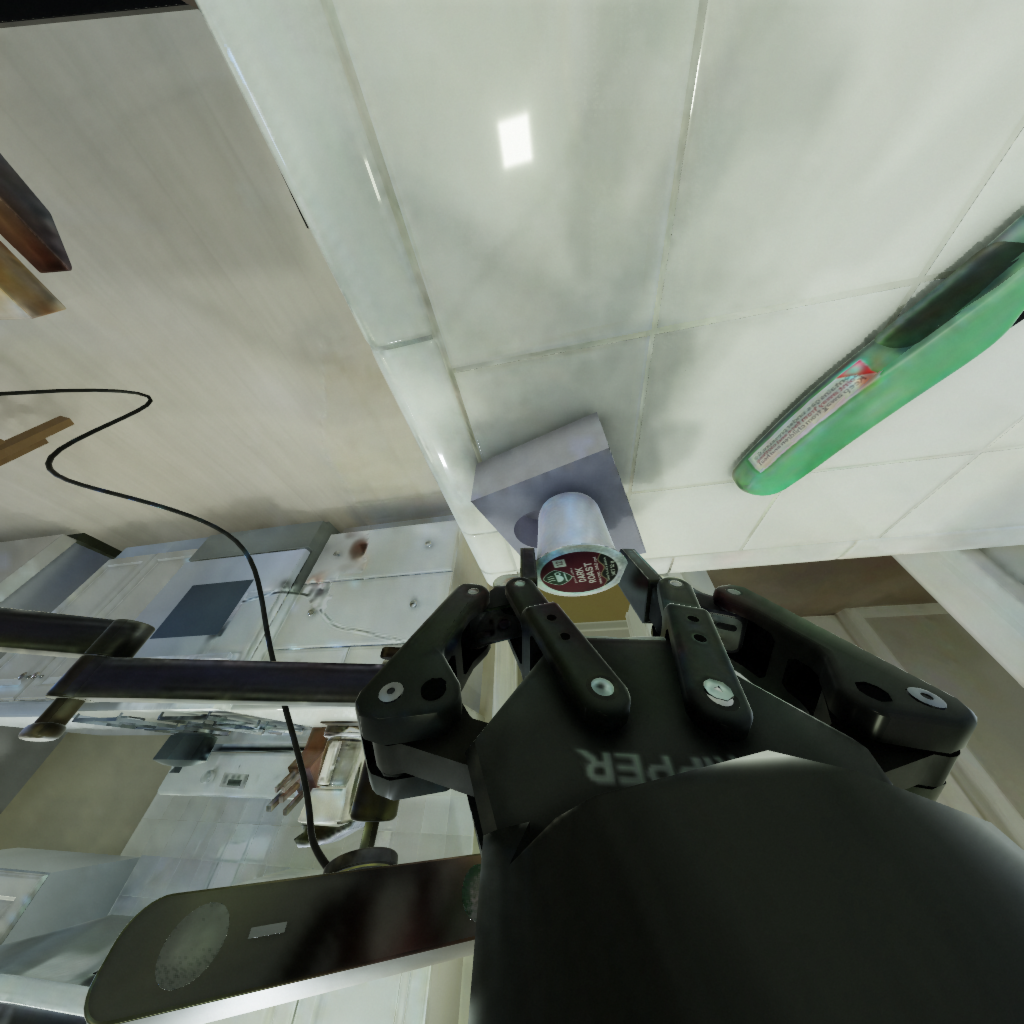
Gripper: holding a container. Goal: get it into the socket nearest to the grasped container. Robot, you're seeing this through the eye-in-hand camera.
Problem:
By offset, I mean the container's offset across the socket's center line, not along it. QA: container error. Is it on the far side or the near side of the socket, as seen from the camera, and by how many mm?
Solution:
Near side, 17.9 mm
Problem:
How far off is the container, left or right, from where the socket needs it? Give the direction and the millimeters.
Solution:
16.2 mm right
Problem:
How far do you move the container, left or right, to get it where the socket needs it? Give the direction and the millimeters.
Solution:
16.2 mm left
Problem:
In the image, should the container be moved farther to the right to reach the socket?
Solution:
No
